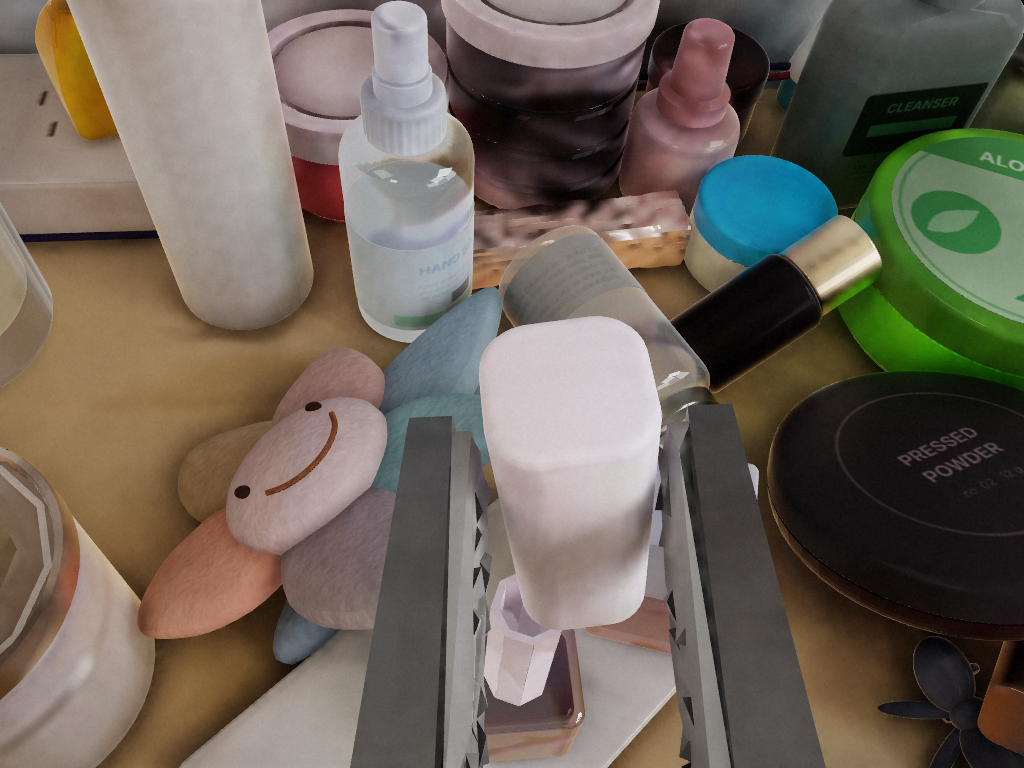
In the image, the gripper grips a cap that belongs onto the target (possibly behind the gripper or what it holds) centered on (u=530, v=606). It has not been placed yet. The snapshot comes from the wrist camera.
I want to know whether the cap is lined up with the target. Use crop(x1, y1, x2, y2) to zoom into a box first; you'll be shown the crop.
crop(270, 258, 780, 768)
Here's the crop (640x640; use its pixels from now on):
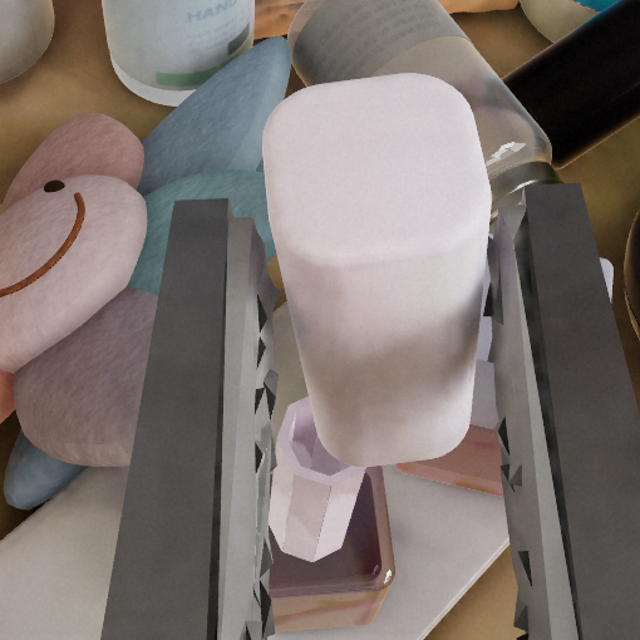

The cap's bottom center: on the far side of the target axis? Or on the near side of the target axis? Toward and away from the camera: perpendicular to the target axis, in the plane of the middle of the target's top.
near side

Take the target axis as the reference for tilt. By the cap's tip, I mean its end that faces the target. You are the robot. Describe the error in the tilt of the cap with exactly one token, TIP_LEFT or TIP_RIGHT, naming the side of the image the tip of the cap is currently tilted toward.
TIP_RIGHT

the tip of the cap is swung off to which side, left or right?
right
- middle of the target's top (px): (326, 437)
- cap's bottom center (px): (388, 389)
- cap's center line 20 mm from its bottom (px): (382, 304)
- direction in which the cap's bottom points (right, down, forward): [0.09, 0.56, 0.82]
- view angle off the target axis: 20.9°
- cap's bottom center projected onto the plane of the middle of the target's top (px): (351, 514)
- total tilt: 8.3°
